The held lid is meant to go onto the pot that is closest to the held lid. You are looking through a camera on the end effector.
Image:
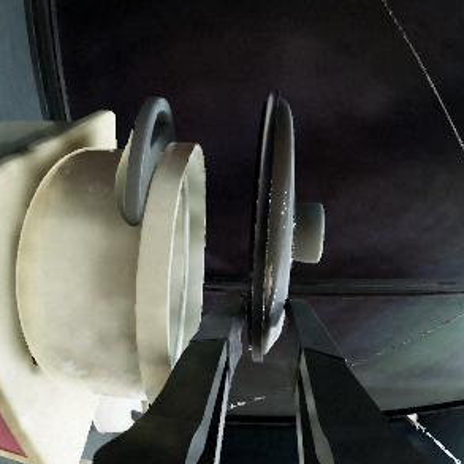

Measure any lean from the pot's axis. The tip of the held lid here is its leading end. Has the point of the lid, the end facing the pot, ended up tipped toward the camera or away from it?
Away from it
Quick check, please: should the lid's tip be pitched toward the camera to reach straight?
Yes
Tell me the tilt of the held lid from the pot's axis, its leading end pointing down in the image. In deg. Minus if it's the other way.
-1
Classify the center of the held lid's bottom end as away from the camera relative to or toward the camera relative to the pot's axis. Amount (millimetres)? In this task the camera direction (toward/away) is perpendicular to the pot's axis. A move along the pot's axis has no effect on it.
Unclear from this view: somewhere between 4 mm toward and 17 mm away. A closer look or another angle would help.
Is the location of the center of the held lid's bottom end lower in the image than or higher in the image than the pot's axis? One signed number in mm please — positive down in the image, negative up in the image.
-26
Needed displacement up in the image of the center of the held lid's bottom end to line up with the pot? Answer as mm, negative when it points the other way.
-26
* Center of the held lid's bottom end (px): (258, 225)
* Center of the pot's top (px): (192, 279)
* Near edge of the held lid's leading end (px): (251, 211)
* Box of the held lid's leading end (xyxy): [247, 101, 266, 349]
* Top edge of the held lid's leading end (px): (266, 109)
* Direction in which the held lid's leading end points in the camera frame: [-1.00, -0.06, -0.04]
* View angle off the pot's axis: 83 deg
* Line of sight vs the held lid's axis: 88 deg
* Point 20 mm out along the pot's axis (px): (238, 282)
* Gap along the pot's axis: 28 mm
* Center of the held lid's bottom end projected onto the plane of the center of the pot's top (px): (197, 221)
